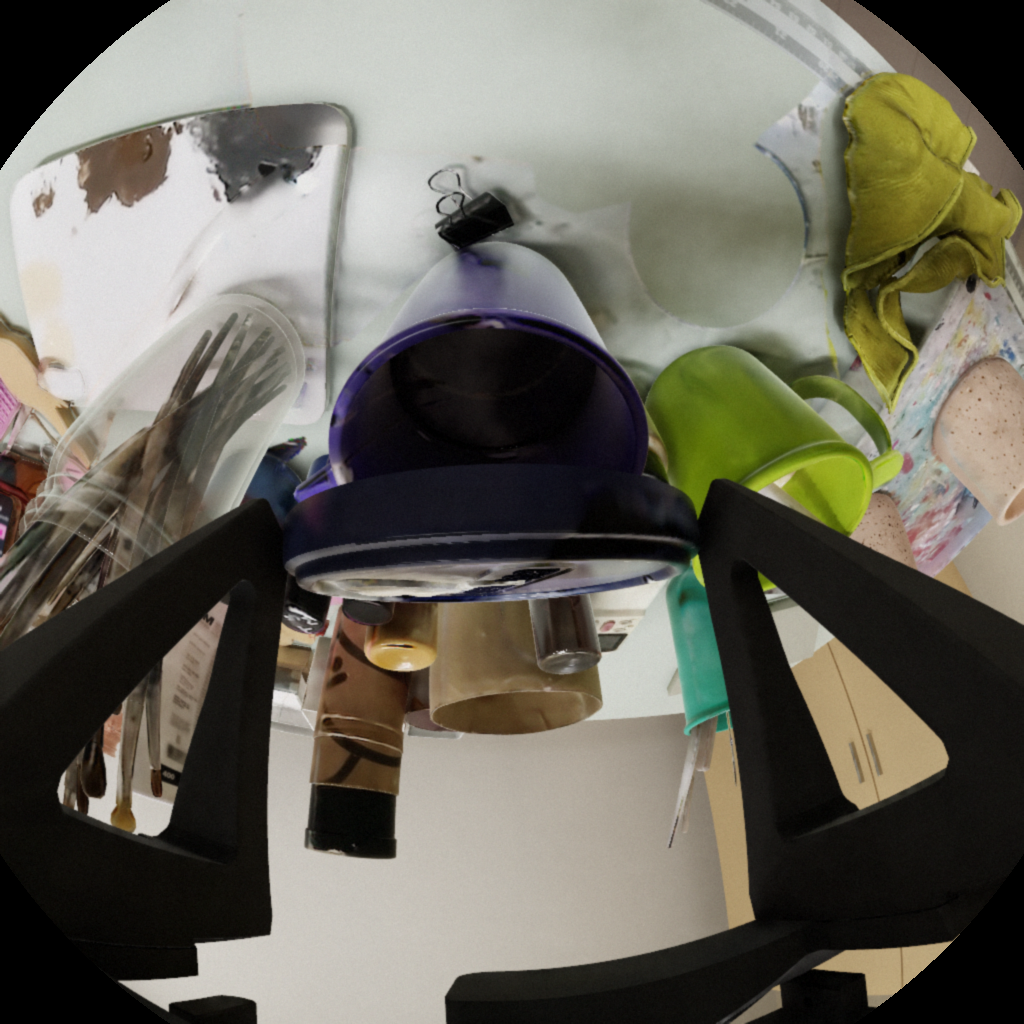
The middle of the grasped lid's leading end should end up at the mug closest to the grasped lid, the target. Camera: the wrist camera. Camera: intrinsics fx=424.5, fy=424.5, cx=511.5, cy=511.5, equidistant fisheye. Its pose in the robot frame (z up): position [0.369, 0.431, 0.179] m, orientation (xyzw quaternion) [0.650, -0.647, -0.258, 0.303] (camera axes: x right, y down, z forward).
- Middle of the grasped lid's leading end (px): (492, 539)
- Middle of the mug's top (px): (489, 470)
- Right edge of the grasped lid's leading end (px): (680, 529)
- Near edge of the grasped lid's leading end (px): (492, 462)
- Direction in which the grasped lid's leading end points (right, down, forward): [-0.05, -0.96, 0.26]
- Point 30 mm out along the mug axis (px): (492, 563)
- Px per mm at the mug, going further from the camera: 2.9
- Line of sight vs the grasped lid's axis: 78 deg
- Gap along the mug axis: 24 mm
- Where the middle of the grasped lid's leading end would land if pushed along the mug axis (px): (490, 468)
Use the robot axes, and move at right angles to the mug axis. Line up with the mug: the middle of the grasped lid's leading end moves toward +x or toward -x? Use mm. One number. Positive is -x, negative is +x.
1
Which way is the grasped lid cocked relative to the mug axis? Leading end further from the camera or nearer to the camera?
Nearer
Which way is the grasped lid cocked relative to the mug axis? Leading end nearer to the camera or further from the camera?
Nearer
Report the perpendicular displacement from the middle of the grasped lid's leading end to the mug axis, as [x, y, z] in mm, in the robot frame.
[-0.8, 0.2, 0.0]
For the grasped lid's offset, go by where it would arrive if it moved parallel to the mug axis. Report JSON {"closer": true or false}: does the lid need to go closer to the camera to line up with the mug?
{"closer": false}
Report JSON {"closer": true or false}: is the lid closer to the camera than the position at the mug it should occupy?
{"closer": true}
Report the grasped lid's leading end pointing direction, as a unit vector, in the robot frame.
[0.47, 0.02, -0.88]
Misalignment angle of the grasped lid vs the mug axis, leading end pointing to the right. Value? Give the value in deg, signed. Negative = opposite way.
-1
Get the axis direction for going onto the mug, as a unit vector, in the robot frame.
[0.00, 0.00, -1.00]
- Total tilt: 28 deg
